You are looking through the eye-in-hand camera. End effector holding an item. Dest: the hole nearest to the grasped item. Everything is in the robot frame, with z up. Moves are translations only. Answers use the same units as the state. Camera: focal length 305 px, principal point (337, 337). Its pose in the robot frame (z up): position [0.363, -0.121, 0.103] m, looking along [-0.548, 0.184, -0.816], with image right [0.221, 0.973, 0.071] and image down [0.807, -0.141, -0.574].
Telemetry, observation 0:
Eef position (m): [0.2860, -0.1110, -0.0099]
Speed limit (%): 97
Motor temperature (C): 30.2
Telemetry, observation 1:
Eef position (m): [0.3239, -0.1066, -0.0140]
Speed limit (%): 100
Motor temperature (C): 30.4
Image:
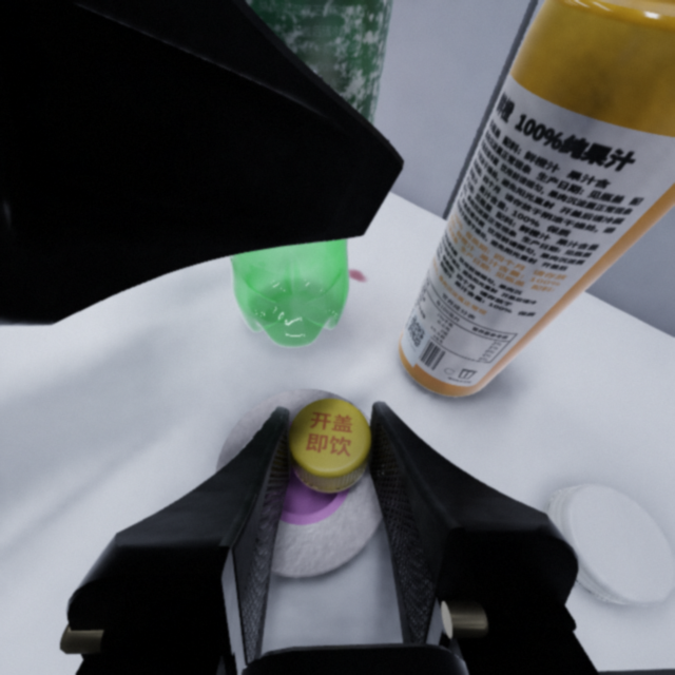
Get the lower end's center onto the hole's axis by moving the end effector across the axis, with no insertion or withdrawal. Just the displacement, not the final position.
[0.0028, -0.0105, 0.0000]
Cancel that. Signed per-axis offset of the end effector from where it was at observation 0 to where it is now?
[0.0379, 0.0044, -0.0041]
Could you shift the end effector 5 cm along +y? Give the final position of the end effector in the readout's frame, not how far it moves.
[0.3239, -0.0566, -0.0140]
